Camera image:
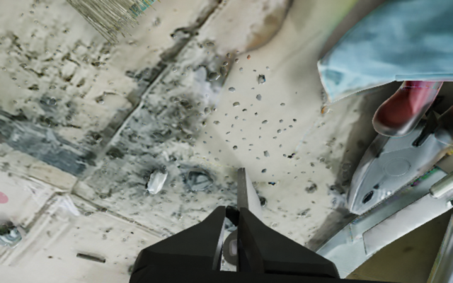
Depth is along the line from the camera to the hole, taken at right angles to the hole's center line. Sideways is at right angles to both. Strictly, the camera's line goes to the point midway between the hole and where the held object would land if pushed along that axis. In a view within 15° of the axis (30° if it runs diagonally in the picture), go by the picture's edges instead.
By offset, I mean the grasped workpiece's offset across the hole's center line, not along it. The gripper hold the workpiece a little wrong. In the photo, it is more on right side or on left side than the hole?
Right side
